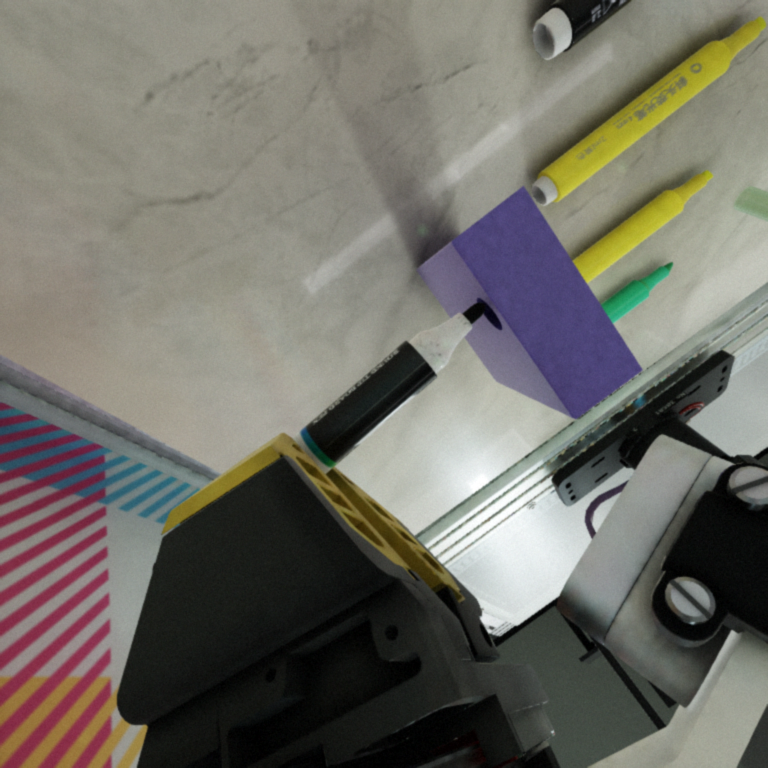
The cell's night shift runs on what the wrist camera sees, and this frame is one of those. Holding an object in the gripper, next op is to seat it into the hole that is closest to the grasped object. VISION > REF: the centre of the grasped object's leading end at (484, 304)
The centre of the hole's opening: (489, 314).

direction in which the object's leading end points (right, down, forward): [0.76, -0.65, -0.03]
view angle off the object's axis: 75 degrees
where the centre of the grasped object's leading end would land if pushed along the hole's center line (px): (486, 302)
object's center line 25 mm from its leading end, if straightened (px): (420, 352)
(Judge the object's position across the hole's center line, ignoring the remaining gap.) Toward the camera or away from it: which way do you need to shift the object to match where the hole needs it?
Away
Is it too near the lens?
Yes
